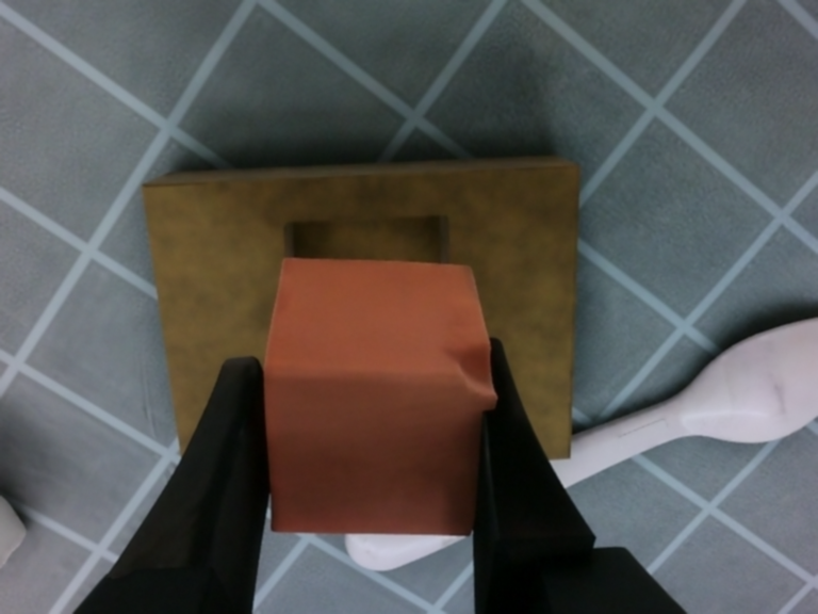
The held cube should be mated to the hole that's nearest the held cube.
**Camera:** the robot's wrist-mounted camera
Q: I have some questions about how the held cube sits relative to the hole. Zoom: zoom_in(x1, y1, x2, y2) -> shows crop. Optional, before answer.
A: zoom_in(230, 190, 590, 550)
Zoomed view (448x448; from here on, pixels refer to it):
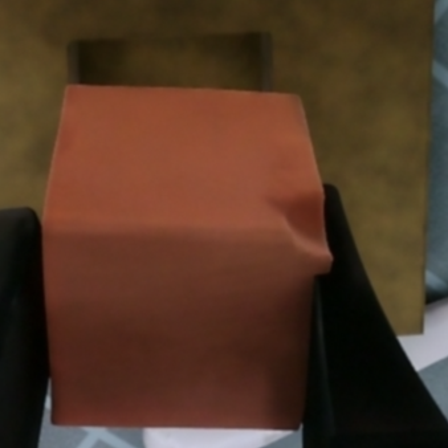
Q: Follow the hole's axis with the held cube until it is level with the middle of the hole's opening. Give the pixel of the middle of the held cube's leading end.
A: (173, 135)
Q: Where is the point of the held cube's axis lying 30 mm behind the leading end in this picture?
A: (175, 311)
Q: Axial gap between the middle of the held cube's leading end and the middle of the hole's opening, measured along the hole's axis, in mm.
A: 26.6 mm
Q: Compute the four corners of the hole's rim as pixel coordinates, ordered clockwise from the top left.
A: (60, 40), (272, 30), (276, 221), (78, 233)
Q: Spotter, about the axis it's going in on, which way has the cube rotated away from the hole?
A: Clockwise
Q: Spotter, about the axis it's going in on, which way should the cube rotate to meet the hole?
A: Counterclockwise
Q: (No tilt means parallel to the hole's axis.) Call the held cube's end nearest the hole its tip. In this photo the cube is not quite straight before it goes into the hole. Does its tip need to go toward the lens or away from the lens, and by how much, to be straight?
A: Away from the lens, 15°
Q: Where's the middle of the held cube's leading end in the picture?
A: (174, 182)
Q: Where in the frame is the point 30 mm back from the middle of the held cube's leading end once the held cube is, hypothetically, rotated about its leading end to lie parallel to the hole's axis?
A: (177, 260)
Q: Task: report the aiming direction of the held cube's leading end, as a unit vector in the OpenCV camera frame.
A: [-0.05, -0.54, 0.84]
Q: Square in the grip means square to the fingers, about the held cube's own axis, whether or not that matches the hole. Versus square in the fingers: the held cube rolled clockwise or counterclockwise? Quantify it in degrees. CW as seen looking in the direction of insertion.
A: clockwise, 6°
